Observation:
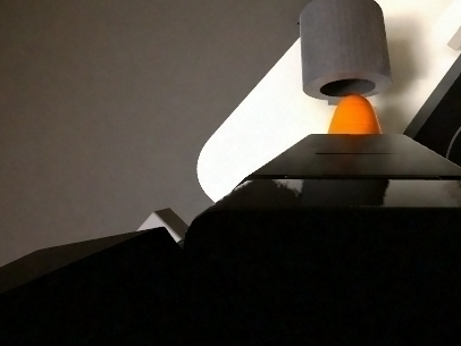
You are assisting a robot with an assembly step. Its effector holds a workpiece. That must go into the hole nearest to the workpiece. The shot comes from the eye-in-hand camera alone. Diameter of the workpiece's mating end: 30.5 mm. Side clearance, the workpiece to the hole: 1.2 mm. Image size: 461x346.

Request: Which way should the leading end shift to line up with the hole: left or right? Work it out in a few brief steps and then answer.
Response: Leading end at (355, 95), hole at (347, 88)
Gap along the axis ≈ 4.9 mm
Pushed straight in, it lands at (354, 87)
Its miss has a component of 6.3 px right
Scale that way ≈ 1.73 px/mm
Offset = 6.3 / 1.73 = 3.6 mm
Final answer: Left

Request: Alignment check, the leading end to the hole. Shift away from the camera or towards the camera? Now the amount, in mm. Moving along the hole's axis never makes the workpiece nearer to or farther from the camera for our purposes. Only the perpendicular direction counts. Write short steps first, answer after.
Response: Leading end at (355, 95), hole at (347, 88)
Gap along the axis ≈ 4.9 mm
Pushed straight in, it lands at (354, 87)
Its miss has a component of 0.9 px towards the camera
Scale that way ≈ 0.54 px/mm
Offset = 0.9 / 0.54 = 1.7 mm
Final answer: 1.7 mm away

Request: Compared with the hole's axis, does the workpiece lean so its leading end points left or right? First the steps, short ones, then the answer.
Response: Leading end at (355, 95)
10 mm back along its center line: (354, 112)
If it were straight, that would be at (356, 112)
The difference has a component of 1.9 px left
At about 1.78 px/mm, that's 1.9 / 1.78 = 1.1 mm
Its tail end leans asin(1.1 / 10) = 6° that way, so its leading end points right
Final answer: Right

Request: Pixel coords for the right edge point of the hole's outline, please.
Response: (376, 86)

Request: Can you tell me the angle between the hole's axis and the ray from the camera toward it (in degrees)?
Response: 72
